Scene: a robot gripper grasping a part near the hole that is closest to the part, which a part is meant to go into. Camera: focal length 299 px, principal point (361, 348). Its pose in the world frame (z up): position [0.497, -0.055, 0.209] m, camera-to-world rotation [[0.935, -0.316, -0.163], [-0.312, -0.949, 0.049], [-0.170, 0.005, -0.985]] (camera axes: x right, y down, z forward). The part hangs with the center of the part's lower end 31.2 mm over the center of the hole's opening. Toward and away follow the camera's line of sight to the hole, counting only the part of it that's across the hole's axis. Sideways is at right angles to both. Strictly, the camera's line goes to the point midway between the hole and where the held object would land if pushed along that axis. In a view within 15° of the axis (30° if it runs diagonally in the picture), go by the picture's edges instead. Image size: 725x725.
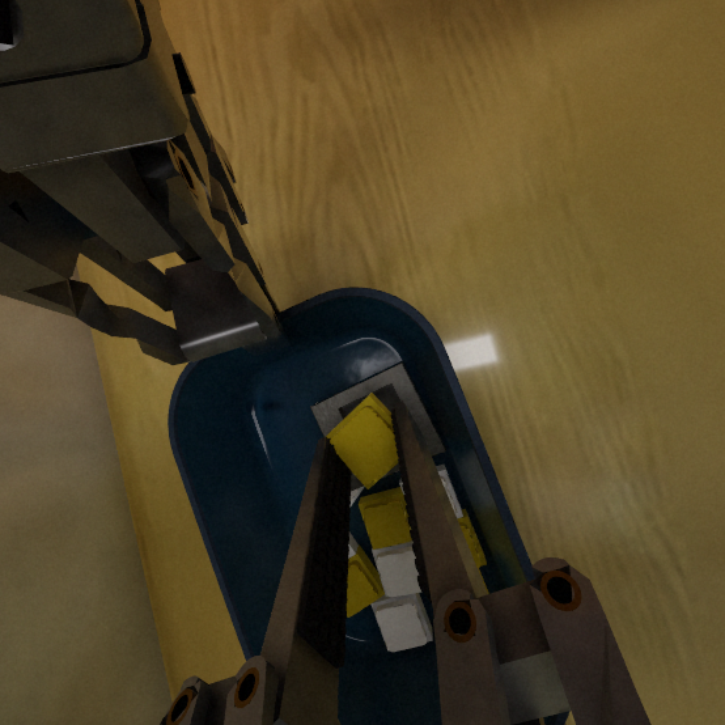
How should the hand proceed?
Twist the part 18° clockwise, as seen from its back end. Then push it straight in.

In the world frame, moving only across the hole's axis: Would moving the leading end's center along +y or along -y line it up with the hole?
-y

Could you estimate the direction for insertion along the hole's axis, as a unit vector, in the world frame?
[0.00, 0.00, -1.00]

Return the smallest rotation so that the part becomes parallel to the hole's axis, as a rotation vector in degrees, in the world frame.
[-1, 1, 0]

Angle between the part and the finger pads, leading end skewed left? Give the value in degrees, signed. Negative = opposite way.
0

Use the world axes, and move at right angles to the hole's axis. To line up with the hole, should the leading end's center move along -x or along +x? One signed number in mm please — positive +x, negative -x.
-1.0

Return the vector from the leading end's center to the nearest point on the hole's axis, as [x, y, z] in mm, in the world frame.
[-1.0, -1.4, 0.0]

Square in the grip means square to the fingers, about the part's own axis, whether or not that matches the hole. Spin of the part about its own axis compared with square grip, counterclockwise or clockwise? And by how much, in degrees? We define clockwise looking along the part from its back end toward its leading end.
counterclockwise, 17°
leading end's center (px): (371, 436)
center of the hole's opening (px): (377, 423)
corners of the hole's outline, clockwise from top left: (337, 408), (391, 383), (419, 439), (364, 463)
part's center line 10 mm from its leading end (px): (368, 443)
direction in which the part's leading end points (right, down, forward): [0.18, -0.02, 0.98]
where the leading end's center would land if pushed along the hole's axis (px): (378, 421)
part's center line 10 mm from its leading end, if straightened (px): (368, 442)
